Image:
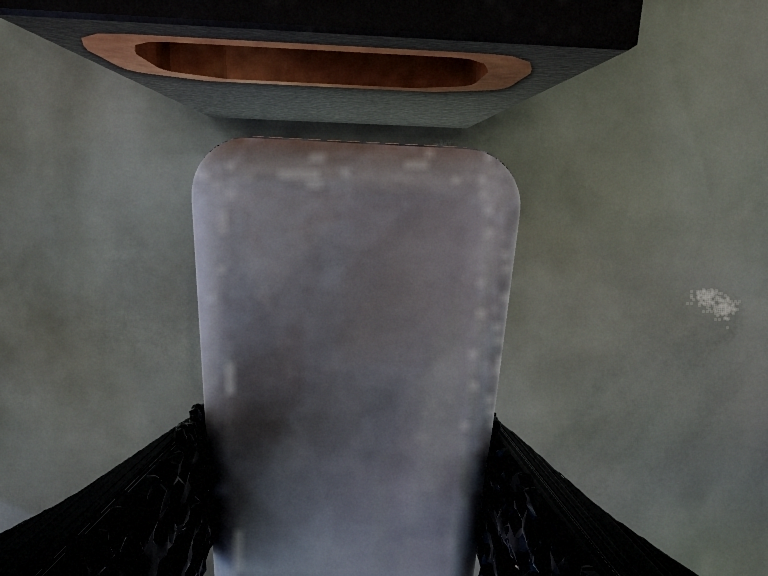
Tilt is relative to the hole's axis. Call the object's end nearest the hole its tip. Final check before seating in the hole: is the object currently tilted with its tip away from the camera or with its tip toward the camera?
It is tilted with its tip 5° toward the camera.

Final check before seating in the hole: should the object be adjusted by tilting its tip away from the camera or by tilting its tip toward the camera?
It should be adjusted by tilting its tip 5° away from the camera.

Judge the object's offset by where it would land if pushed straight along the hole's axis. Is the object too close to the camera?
Yes.

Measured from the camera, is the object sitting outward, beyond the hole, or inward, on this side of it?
Inward

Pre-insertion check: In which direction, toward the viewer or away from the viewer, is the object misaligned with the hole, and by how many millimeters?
Toward the viewer, 5 mm

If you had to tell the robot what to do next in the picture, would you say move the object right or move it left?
I'd say move it left.

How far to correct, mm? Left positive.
7 mm

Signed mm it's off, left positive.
-7 mm
